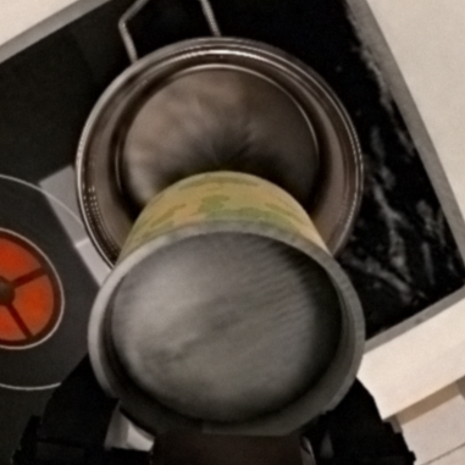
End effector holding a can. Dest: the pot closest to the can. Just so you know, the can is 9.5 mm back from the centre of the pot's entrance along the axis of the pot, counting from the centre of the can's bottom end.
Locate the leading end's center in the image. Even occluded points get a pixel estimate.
(223, 266)
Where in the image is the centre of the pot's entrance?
(219, 186)
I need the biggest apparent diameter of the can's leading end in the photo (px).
194 px
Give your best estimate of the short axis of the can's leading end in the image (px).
178 px
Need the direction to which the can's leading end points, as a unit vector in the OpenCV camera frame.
[-0.01, -0.09, 1.00]
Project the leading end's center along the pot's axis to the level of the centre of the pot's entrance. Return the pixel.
(223, 256)
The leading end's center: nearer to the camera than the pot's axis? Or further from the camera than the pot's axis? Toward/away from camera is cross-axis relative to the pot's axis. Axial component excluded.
further
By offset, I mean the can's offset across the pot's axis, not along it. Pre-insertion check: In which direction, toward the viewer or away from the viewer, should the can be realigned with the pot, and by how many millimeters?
Toward the viewer, 25.3 mm
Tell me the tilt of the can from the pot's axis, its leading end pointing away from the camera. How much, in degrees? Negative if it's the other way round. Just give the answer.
1
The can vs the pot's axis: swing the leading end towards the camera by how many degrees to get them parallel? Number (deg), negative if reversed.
1
